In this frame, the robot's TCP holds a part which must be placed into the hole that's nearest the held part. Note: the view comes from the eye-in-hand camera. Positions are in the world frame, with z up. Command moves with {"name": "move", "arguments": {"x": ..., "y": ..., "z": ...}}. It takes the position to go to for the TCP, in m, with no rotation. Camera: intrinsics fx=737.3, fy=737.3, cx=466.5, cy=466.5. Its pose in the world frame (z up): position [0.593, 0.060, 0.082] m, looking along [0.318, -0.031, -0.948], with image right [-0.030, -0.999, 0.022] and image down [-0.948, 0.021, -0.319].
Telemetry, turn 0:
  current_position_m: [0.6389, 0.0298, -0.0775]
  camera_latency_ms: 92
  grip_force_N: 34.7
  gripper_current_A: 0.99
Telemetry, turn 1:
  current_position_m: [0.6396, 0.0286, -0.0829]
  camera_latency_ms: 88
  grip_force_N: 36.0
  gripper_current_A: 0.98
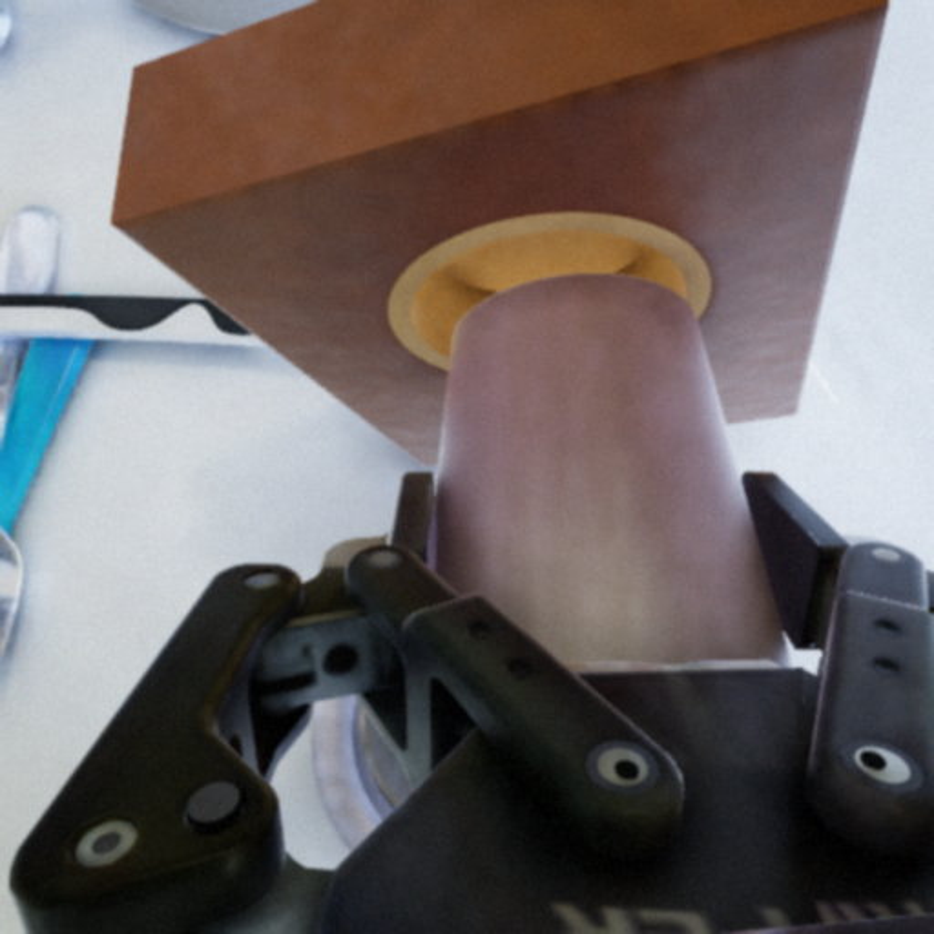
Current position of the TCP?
[0.6396, 0.0286, -0.0829]
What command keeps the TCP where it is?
{"name": "move", "arguments": {"x": 0.6396, "y": 0.0286, "z": -0.0829}}
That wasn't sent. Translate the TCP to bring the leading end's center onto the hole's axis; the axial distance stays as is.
{"name": "move", "arguments": {"x": 0.6396, "y": 0.0346, "z": -0.0799}}
